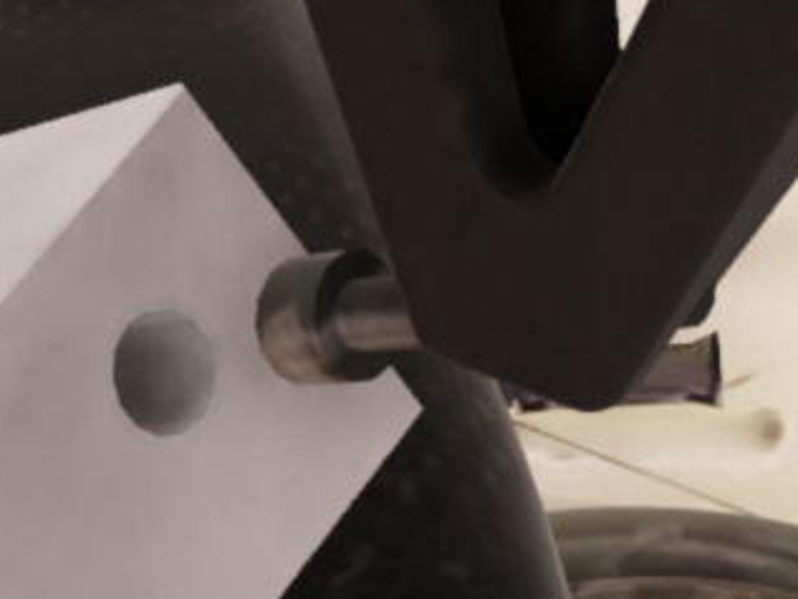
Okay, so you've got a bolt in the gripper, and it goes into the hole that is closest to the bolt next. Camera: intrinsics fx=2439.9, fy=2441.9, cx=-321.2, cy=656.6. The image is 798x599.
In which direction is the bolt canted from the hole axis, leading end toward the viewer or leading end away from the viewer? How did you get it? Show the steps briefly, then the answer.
If it were straight, the bolt would be seen about 41° from end-on
It's seen about 48° from end-on
Its rear end leans 48 - 41 = 7° away from the viewer, so its leading end points toward the viewer
Answer: toward
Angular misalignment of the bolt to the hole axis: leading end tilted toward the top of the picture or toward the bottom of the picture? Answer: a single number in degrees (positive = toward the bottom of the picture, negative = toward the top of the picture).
-3
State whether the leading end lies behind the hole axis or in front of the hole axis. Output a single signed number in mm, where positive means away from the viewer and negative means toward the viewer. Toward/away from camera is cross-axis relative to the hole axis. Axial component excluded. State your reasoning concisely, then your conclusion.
Leading end at (295, 321), hole at (165, 372)
Gap along the axis ≈ 14.4 mm
Pushed straight in, it lands at (173, 339)
Its miss has a component of 11.8 px away from the viewer
Scale that way ≈ 10.03 px/mm
Offset = 11.8 / 10.03 = 1.2 mm
Answer: 1.2
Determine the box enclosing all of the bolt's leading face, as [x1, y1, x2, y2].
[250, 257, 339, 385]
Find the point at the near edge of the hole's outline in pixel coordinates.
(112, 380)
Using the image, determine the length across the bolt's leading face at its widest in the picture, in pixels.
129
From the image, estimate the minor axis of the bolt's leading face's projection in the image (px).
89
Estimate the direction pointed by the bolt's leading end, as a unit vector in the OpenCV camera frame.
[-0.56, -0.05, 0.83]
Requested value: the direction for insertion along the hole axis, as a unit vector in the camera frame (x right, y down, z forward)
[-0.45, -0.02, 0.89]
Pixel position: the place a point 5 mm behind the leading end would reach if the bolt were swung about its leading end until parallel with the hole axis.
(342, 314)
